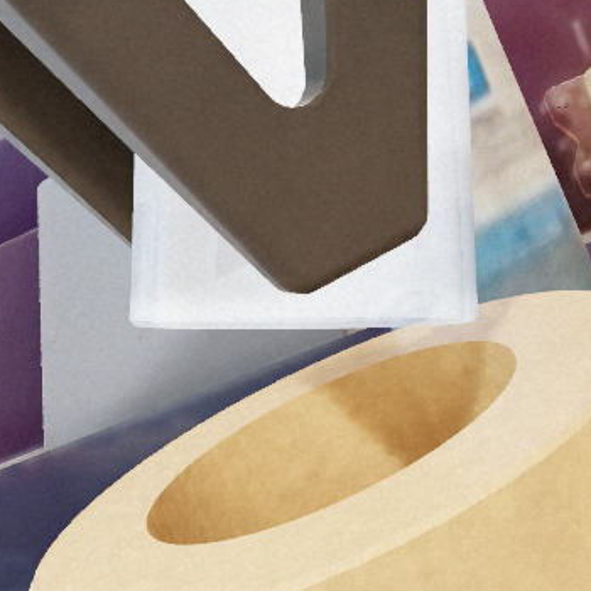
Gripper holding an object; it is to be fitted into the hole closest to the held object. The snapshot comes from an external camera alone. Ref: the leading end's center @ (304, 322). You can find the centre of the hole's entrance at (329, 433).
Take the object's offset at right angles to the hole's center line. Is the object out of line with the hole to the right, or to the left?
right
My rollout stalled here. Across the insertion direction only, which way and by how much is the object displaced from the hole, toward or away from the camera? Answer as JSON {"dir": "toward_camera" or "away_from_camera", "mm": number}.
{"dir": "away_from_camera", "mm": 6.9}
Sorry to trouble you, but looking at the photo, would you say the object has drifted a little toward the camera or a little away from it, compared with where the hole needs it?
away
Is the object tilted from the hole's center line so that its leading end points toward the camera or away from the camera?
toward
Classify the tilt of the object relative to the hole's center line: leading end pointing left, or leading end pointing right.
left
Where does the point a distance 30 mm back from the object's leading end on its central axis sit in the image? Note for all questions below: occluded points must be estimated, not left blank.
(301, 29)
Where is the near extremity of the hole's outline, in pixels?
(354, 494)
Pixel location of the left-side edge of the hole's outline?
(146, 520)
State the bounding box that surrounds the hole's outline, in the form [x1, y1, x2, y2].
[147, 341, 516, 545]
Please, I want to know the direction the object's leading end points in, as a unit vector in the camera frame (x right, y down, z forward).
[0.01, 1.00, 0.01]
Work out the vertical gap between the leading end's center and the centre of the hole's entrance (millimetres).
9.8 mm
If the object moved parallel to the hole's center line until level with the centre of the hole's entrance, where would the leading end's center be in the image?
(344, 406)
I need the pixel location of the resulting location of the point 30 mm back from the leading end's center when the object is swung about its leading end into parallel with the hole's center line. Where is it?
(177, 51)
